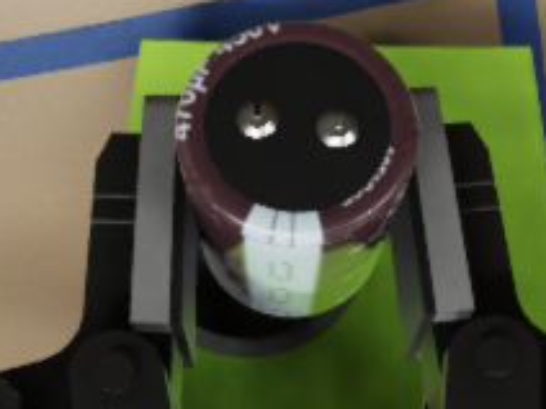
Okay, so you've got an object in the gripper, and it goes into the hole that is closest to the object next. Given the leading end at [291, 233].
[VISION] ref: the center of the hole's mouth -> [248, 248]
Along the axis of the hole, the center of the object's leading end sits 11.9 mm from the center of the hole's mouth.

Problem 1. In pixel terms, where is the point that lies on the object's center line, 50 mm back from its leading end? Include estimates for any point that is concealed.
[297, 124]

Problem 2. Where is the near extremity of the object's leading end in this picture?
[295, 318]

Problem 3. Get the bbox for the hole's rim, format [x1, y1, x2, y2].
[151, 163, 346, 339]

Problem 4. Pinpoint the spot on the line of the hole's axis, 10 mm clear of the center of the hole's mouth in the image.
[246, 227]

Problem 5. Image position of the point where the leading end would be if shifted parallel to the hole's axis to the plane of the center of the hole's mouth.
[290, 257]

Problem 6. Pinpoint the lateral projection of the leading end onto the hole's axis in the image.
[246, 223]

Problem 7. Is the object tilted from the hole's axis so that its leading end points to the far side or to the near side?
far side

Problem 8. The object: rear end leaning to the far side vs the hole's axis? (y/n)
no

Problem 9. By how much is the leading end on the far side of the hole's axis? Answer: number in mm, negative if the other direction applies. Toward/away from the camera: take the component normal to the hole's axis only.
-2
